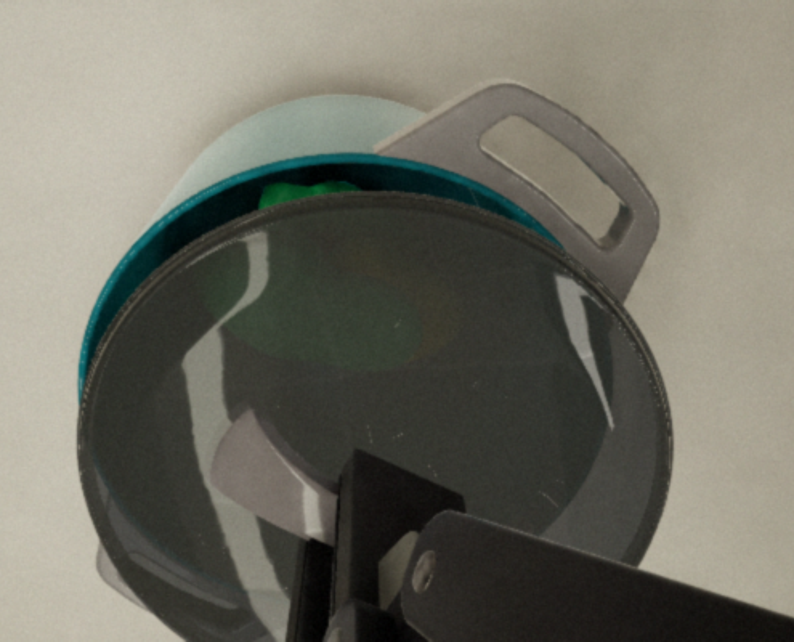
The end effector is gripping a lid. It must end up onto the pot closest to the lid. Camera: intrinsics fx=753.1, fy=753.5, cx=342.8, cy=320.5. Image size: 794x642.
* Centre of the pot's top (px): (347, 418)
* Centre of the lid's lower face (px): (370, 475)
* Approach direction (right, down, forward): [-0.02, -0.44, 0.90]
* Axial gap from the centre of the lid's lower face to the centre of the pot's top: 1.62 cm
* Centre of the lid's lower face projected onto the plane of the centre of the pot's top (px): (366, 428)
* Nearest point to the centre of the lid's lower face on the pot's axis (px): (349, 466)
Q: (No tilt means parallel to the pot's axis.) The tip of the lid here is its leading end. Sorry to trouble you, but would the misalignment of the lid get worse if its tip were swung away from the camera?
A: Yes
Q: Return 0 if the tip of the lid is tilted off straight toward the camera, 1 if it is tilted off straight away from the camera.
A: 1
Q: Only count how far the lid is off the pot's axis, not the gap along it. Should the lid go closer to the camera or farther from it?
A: Closer
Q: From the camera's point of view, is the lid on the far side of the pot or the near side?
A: The far side
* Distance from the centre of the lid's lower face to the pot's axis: 0.47 cm
